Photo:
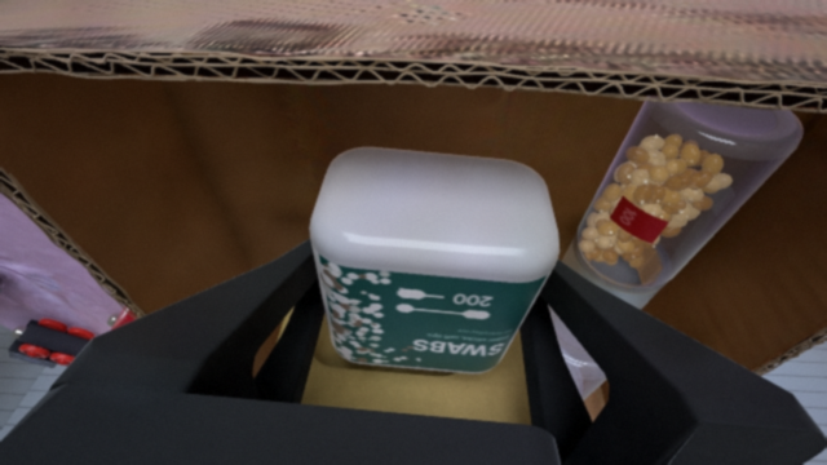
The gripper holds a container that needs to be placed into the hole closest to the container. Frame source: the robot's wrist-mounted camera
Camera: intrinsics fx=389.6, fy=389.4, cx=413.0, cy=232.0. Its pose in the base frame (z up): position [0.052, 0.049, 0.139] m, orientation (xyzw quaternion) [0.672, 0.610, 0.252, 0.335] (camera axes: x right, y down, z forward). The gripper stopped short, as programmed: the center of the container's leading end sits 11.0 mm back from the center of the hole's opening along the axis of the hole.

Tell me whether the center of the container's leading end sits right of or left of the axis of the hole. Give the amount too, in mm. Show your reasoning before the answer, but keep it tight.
Leading end at (419,315), hole at (392,320)
Gap along the axis ≈ 11.0 mm
Pushed straight in, it lands at (418,329)
Its miss has a component of 25.7 px right
Scale that way ≈ 2.51 px/mm
Offset = 25.7 / 2.51 = 10.2 mm
Answer: Right, 10.2 mm

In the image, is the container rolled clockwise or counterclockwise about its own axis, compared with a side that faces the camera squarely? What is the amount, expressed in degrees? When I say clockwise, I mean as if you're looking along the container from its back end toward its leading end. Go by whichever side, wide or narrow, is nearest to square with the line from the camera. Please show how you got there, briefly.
Across its leading end, its midline runs from (335,308) to (502,323)
Square to the camera, that would run from (337,302) to (502,329)
So it's rolled about 5° counterclockwise
Answer: Counterclockwise, 5 degrees

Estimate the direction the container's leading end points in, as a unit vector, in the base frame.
[0.98, -0.19, 0.02]

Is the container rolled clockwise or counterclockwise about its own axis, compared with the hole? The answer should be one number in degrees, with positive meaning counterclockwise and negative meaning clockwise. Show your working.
Across its leading end, its midline runs from (335,308) to (502,323)
Matched to the hole, that would run from (335,307) to (502,324)
So it's rolled about 1° counterclockwise
Answer: 1

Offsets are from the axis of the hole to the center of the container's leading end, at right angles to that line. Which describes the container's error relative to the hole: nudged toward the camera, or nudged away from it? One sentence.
It's nudged toward the camera.

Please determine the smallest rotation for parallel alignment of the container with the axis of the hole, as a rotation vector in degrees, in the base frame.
[0, 1, 3]

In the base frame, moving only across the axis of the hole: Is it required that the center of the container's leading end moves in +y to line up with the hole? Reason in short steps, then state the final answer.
Move right ≈ -10.3 mm, along [0.14, 0.99, -0.10]
Move away from the camera ≈ 4.0 mm, along [-0.01, -0.10, -1.00]
y: -10.3 × 0.99 + 4.0 × -0.1 = -10.6 mm
Answer: No
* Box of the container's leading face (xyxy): [331, 268, 504, 372]
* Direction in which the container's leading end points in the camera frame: [-0.07, 0.66, 0.75]
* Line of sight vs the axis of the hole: 28 degrees
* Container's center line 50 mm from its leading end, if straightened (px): (422,227)
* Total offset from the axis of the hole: 11.0 mm
